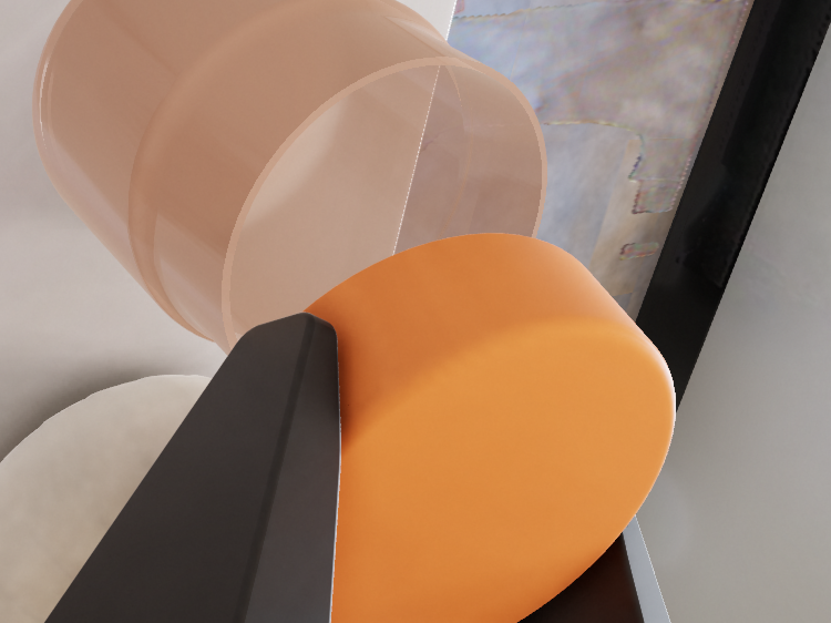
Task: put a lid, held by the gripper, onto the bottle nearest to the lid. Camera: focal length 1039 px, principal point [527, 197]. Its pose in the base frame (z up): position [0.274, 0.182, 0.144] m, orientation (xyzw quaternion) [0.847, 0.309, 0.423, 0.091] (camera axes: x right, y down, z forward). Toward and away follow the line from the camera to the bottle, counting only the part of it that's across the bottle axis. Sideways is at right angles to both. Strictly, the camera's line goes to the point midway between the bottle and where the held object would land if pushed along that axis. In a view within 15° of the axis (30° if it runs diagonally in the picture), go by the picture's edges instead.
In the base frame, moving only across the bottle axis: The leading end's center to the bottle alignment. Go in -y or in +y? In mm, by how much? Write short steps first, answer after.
Move down in the image ≈ -14.3 mm, along [-0.08, -1.00, 0.00]
Move away from the camera ≈ -17.3 mm, along [1.00, -0.08, 0.00]
y: -14.3 × -1.0 + -17.3 × -0.08 = 15.7 mm
=> +y, 15.7 mm
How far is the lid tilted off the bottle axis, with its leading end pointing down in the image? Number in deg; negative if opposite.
-11
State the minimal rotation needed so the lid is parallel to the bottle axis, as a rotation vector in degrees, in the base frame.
[-11, 5, 0]
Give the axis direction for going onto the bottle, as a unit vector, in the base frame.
[0.00, 0.00, -1.00]
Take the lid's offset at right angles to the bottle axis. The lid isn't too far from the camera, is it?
Yes, it is.
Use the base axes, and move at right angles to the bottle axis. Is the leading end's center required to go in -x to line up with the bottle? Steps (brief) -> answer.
Move down in the image ≈ -14.3 mm, along [-0.08, -1.00, 0.00]
Move away from the camera ≈ -17.3 mm, along [1.00, -0.08, 0.00]
x: -14.3 × -0.08 + -17.3 × 1.0 = -16.2 mm
=> yes
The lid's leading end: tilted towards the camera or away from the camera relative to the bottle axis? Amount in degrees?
away, 4°
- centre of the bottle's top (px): [402, 243]
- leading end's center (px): [426, 412]
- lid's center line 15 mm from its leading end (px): [479, 495]
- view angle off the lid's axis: 52°
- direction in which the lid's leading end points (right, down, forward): [-0.49, -0.52, 0.70]
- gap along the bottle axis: 6.7 mm
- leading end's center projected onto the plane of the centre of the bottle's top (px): [396, 384]
